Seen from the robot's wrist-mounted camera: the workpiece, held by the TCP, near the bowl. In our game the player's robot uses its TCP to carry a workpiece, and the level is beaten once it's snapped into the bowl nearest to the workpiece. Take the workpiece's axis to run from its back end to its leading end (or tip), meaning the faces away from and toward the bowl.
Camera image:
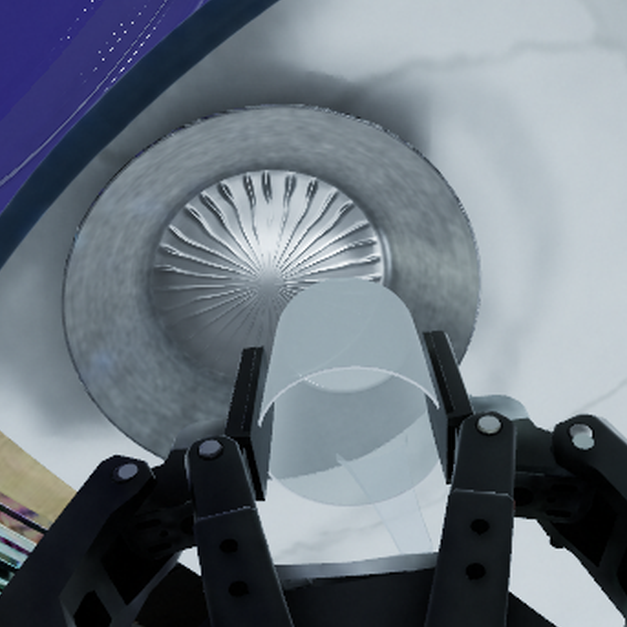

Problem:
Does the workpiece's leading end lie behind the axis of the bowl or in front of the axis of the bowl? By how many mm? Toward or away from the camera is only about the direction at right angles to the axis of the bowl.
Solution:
behind, 9.4 mm
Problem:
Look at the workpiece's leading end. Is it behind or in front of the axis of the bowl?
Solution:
behind
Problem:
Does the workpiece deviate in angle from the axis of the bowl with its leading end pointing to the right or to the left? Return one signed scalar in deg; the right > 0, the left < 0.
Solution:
+11
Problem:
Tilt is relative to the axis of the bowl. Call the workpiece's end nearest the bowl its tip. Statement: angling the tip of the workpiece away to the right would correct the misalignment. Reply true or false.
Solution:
false
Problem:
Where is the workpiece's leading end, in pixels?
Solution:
(345, 337)
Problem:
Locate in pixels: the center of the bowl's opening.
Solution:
(278, 325)
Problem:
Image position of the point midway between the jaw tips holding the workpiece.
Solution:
(347, 365)
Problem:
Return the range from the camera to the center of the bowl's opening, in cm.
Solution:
18.0 cm
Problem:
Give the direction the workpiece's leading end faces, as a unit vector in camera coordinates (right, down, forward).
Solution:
[-0.04, -0.51, 0.86]
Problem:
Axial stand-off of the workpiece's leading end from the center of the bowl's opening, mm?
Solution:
4.0 mm
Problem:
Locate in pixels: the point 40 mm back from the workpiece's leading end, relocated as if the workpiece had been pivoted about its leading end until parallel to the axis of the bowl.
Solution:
(379, 418)
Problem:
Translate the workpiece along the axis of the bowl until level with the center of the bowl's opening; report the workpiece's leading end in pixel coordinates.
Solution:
(342, 331)
